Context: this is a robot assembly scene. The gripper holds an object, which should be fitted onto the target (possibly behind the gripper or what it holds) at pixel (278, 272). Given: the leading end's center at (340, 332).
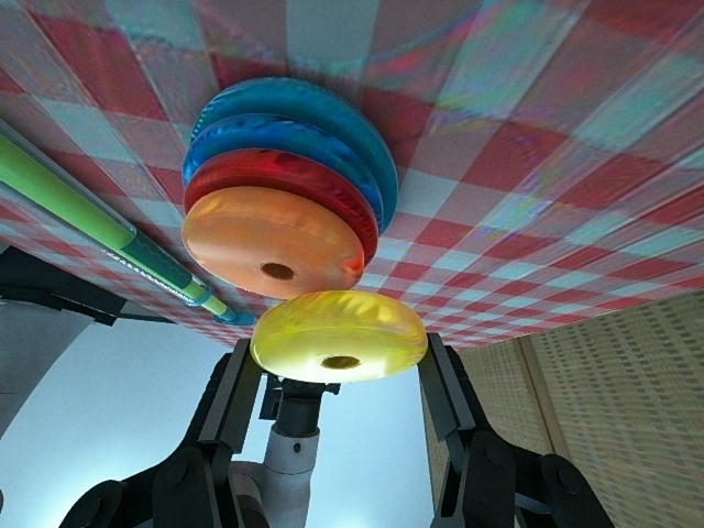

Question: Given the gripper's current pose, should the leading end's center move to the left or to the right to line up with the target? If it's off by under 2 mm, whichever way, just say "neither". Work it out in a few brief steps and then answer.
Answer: Leading end at (340, 332), target at (278, 272)
Gap along the axis ≈ 25.5 mm
Pushed straight on, it lands at (345, 284)
Its miss has a component of 68.3 px to the right
Scale that way ≈ 1.9 px/mm
Offset = 68.3 / 1.9 = 35.9 mm
So: Left
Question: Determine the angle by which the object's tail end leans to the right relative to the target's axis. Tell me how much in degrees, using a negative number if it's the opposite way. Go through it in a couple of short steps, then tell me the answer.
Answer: Leading end at (340, 332)
10 mm back along its center line: (340, 353)
If it were straight, that would be at (338, 354)
The difference has a component of 1.3 px to the right
At about 2.13 px/mm, that's 1.3 / 2.13 = 0.6 mm
Its tail end leans asin(0.6 / 10) = 3° that way, so its leading end points to the left
So: 3
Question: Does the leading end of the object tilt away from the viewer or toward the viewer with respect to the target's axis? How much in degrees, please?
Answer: 12 degrees away
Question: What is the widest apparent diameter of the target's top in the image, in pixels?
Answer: 182
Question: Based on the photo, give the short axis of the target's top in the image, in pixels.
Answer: 76
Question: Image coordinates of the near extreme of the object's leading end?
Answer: (360, 288)
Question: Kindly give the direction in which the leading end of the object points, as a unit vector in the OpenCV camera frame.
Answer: [-0.04, -0.74, 0.67]
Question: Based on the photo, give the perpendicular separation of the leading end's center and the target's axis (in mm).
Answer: 35.9
